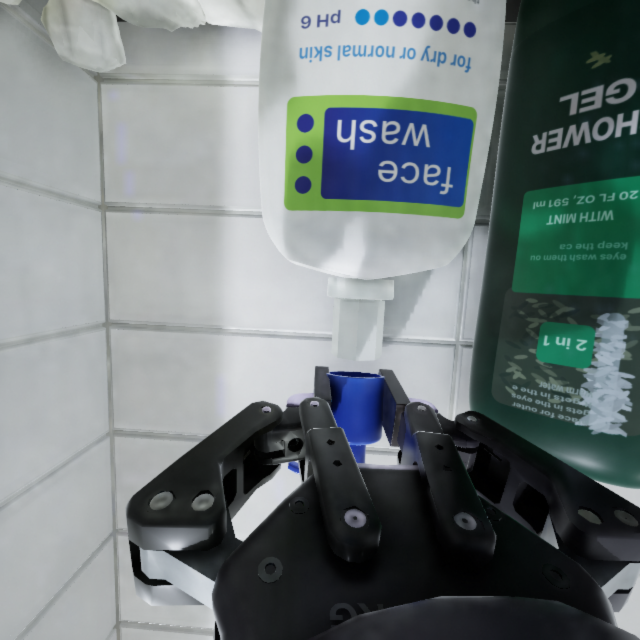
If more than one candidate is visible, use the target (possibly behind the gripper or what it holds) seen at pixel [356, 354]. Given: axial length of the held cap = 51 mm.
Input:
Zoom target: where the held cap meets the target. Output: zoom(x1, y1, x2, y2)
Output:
zoom(260, 310, 410, 460)
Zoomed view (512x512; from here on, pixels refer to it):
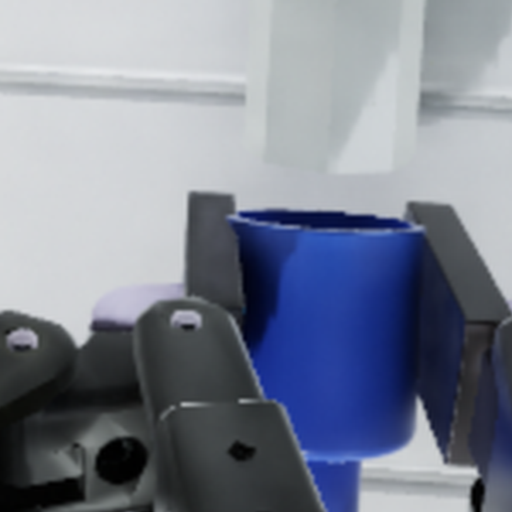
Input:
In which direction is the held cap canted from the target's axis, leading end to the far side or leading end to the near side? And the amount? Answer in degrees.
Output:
10° to the far side
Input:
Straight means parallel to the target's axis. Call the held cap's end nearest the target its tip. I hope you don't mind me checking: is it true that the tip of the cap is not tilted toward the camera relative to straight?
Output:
Yes
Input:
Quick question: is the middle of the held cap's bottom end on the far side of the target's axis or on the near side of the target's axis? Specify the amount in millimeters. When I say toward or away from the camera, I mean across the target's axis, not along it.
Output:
Hard to tell from this view: somewhere between 7.0 mm to the near side and 3.0 mm to the far side. I'd look again from closer, or from another side.
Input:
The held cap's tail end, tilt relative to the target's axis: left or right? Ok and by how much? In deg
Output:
1° right
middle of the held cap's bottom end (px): [324, 219]
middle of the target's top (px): [328, 153]
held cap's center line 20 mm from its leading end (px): [318, 355]
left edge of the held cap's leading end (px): [222, 212]
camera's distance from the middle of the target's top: 16.6 cm
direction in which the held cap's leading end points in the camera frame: [0.05, -1.00, 0.06]
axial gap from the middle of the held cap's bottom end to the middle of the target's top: 10.1 mm
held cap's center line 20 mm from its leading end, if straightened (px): [316, 347]
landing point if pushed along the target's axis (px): [328, 153]
